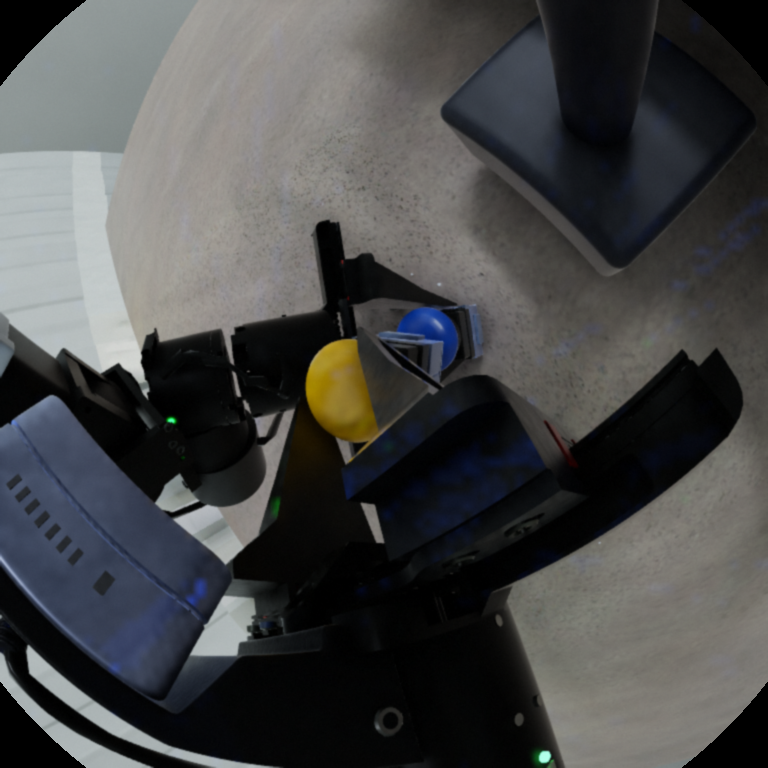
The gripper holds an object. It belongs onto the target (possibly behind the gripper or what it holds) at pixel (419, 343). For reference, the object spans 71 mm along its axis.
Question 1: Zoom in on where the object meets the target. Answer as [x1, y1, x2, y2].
[270, 290, 470, 490]
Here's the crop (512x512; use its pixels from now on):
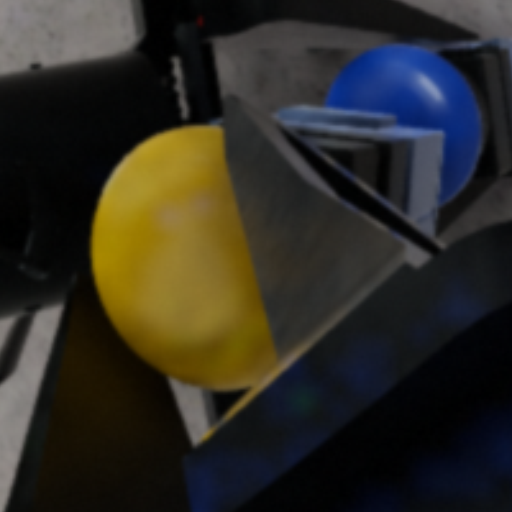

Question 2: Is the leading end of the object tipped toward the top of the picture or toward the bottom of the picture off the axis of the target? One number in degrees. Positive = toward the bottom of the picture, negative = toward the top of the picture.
1

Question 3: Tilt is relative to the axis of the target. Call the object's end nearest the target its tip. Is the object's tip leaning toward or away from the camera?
It's leaning away from the camera.

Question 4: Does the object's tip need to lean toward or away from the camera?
It needs to lean toward the camera.

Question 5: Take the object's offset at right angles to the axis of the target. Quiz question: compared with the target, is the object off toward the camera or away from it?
Away from it

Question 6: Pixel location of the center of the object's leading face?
[351, 205]

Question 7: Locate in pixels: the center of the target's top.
[383, 136]

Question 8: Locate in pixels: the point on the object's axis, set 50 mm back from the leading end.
[239, 248]

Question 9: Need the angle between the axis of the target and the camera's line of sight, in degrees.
26 degrees

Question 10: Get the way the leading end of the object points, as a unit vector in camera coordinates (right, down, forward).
[0.43, -0.18, 0.89]

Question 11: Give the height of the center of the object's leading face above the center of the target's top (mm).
15.7 mm

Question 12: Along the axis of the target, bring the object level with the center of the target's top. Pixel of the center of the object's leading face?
[382, 191]

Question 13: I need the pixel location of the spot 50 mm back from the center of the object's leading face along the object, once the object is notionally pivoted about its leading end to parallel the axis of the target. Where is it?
[215, 264]

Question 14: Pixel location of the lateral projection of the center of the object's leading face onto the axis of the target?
[352, 146]
